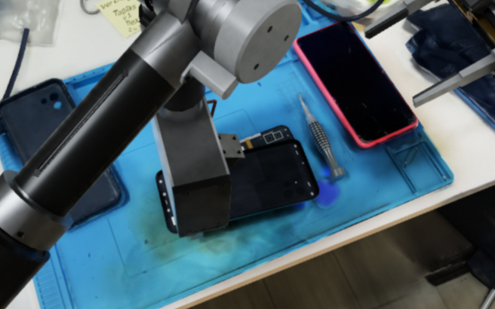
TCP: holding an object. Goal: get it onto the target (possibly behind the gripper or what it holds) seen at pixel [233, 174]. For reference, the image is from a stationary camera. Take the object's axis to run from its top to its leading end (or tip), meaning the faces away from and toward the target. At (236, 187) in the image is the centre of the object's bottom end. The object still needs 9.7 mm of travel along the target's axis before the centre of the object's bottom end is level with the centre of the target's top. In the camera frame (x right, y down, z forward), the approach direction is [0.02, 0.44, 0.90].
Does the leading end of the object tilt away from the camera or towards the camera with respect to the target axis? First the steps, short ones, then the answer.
If it were straight, the object would be seen about 24° from end-on
It's seen about 28° from end-on
Its top leans 28 - 24 = 4° away from the camera, so its leading end points towards the camera
Answer: towards

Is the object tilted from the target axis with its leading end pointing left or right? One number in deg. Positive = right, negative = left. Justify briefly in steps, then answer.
Leading end at (236, 187)
10 mm back along its center line: (236, 182)
If it were straight, that would be at (236, 183)
The difference has a component of 0.1 px right
At about 0.95 px/mm, that's 0.1 / 0.95 = 0.1 mm
Its top leans asin(0.1 / 10) = 1° that way, so its leading end points left
Answer: -1

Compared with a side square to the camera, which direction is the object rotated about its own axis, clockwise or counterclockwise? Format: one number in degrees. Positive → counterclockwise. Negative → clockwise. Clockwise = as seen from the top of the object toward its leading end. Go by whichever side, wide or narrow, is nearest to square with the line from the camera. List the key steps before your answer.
Across its leading end, its midline runs from (164, 204) to (306, 169)
Square to the camera, that would run from (162, 185) to (311, 188)
So it's rolled about 17° counterclockwise
Answer: 17

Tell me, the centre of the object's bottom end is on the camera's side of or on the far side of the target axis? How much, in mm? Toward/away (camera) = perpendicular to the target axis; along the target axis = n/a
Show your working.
Leading end at (236, 187), target at (233, 174)
Gap along the axis ≈ 9.7 mm
Pushed straight on, it lands at (236, 190)
Its miss has a component of 16.6 px towards the camera
Scale that way ≈ 0.83 px/mm
Offset = 16.6 / 0.83 = 20.0 mm
Answer: camera's side, 20.0 mm

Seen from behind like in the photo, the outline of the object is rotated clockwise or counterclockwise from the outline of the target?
clockwise

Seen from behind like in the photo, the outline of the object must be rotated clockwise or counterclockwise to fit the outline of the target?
counterclockwise
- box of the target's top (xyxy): [153, 122, 315, 231]
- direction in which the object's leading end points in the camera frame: [0.01, 0.50, 0.87]
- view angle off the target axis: 25 degrees
